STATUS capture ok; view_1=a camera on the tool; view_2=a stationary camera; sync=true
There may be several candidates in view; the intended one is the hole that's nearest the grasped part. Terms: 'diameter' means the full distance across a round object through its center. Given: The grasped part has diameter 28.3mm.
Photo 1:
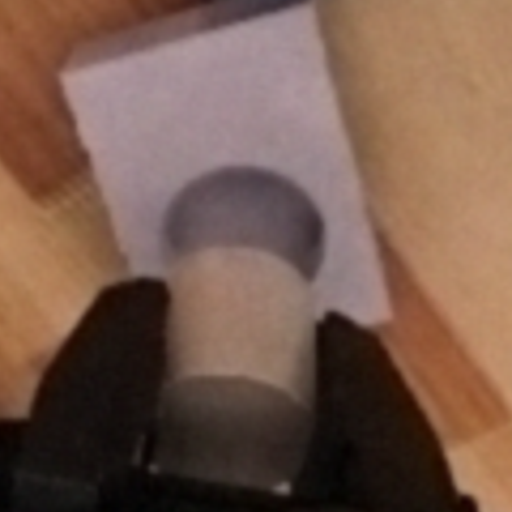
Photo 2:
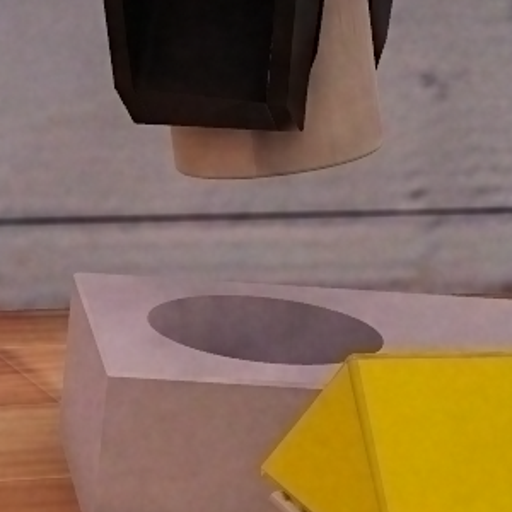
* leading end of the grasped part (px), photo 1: [234, 307]
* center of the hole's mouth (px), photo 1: [241, 242]
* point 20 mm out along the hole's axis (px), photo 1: [238, 291]
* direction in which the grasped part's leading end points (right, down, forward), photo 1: [0.13, -0.61, 0.78]
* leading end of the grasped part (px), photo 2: [279, 156]
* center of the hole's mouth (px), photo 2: [265, 328]
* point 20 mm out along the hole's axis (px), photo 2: [281, 188]
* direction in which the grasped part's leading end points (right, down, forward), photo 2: [0.14, 0.96, 0.24]
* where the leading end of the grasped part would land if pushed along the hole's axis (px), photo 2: [260, 326]
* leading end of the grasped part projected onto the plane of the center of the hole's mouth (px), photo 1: [237, 246]
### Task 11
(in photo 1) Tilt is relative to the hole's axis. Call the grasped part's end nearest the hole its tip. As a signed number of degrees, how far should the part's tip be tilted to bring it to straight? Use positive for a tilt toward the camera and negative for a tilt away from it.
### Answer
-13.2°
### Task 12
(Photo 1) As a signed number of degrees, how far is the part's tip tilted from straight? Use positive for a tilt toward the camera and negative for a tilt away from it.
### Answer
+13.2°
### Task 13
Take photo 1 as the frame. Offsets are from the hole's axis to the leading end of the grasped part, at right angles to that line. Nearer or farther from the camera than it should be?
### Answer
farther
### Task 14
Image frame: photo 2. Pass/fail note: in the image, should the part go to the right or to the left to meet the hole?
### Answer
To the right
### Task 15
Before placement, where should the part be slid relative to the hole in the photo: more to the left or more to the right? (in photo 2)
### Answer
It should be slid more to the right.
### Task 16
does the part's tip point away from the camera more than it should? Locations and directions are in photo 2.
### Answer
no
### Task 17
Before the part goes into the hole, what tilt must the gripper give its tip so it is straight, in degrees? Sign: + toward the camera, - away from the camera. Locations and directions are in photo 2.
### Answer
-2.1°
